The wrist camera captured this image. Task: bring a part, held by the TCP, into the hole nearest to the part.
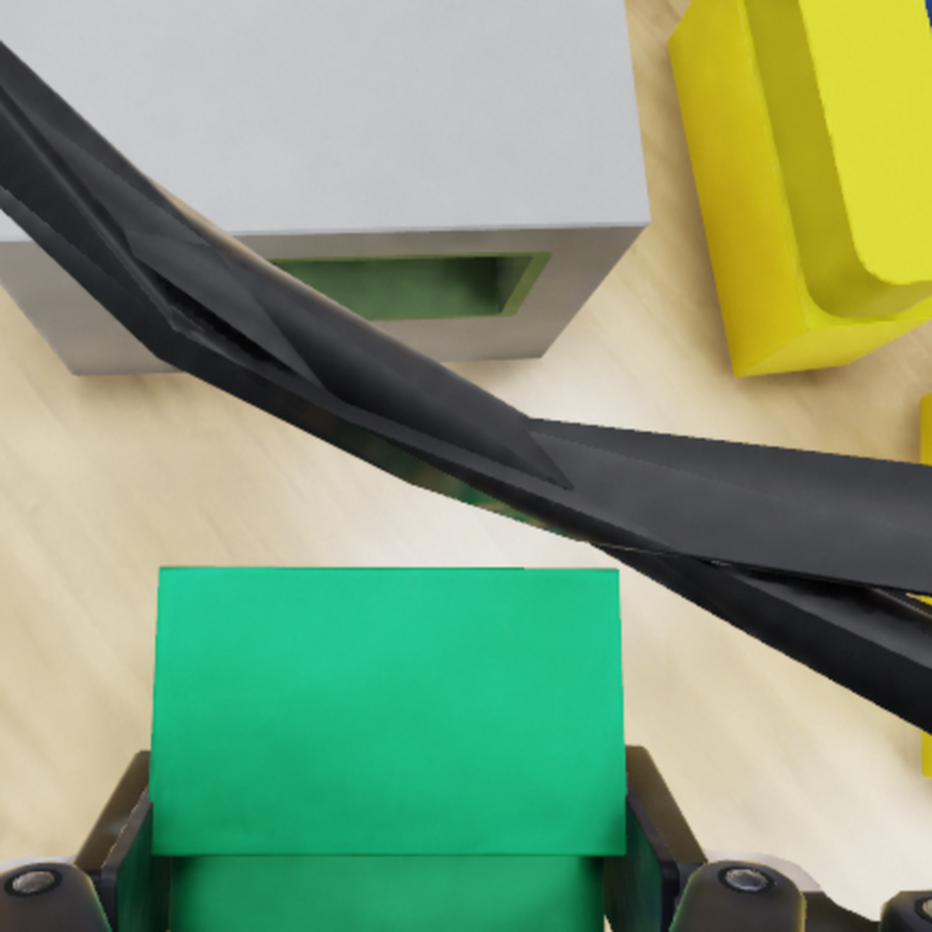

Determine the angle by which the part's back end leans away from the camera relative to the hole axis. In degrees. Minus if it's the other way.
1

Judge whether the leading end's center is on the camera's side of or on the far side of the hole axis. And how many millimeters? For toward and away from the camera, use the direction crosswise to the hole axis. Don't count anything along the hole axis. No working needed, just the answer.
Camera's side, 32.8 mm

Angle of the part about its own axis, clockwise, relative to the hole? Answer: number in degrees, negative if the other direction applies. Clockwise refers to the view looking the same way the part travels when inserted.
-5

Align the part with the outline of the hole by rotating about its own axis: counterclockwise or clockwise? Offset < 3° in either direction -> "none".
Clockwise

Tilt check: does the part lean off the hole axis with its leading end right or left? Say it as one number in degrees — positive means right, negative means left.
4

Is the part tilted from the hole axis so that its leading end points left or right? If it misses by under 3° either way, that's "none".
Right
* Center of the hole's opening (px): [354, 292]
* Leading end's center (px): [389, 573]
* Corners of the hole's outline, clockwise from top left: [176, 264], [534, 255], [500, 314], [195, 324]
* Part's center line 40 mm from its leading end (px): [388, 851]
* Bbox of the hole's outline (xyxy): [176, 255, 534, 324]
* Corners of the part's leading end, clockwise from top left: [156, 565], [621, 567], [578, 580], [199, 578]
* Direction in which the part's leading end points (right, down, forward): [0.00, -0.99, 0.17]
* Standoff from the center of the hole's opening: 57.3 mm
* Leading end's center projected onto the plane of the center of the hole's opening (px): [365, 219]
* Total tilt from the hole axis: 4°
